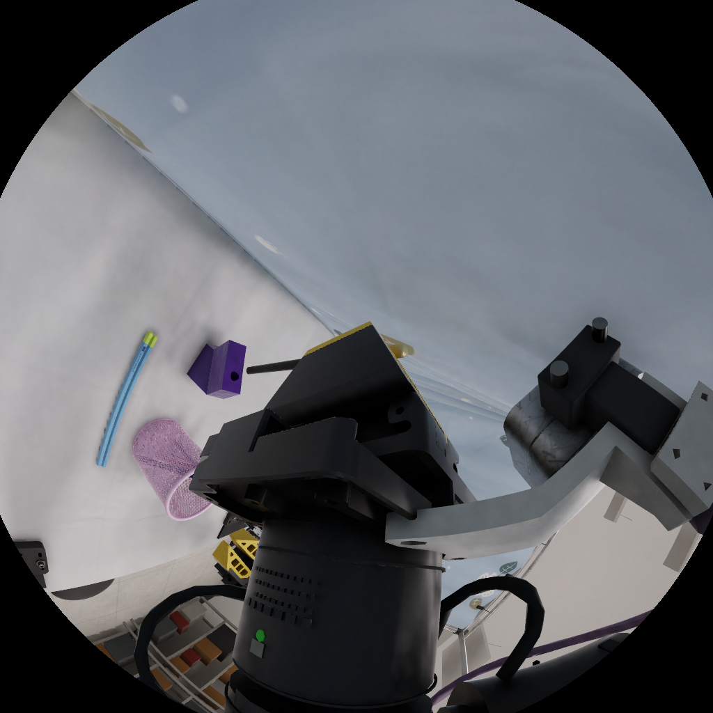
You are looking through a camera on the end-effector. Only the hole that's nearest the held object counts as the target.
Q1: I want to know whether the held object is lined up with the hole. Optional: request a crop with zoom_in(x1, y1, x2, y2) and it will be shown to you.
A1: zoom_in(190, 310, 290, 410)
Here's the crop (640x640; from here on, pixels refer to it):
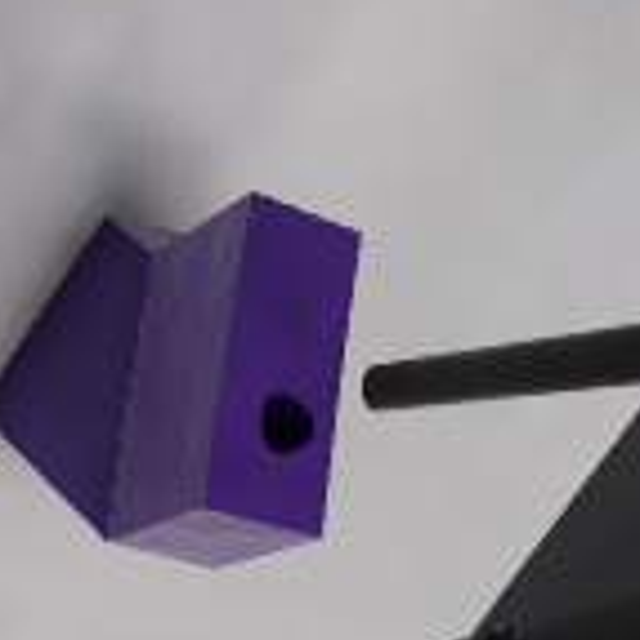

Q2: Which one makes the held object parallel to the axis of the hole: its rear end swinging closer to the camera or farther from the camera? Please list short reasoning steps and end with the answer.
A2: If it were straight, the held object would be seen about 34° from end-on
It's seen about 25° from end-on
Its rear end leans 34 - 25 = 9° closer to the camera, so its leading end points farther from the camera
=> Farther

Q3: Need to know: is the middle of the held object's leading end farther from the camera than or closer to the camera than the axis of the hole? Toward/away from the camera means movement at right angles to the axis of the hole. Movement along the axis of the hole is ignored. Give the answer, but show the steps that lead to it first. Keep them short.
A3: Leading end at [381, 388], hole at [286, 423]
Gap along the axis ≈ 22.9 mm
Pushed straight in, it lands at [308, 417]
Its miss has a component of 22.7 px farther from the camera
Scale that way ≈ 5.25 px/mm
Offset = 22.7 / 5.25 = 4.3 mm
=> Farther

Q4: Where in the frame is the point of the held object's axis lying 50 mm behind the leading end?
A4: [548, 367]

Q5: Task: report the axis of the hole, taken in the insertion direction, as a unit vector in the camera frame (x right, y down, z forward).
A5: [-0.80, 0.24, 0.55]

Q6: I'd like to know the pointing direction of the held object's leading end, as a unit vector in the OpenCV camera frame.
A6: [-0.74, 0.10, 0.67]

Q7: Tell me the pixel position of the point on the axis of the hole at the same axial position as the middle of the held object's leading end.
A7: [358, 394]

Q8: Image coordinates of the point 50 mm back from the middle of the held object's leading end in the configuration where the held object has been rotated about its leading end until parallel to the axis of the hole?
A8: [584, 309]
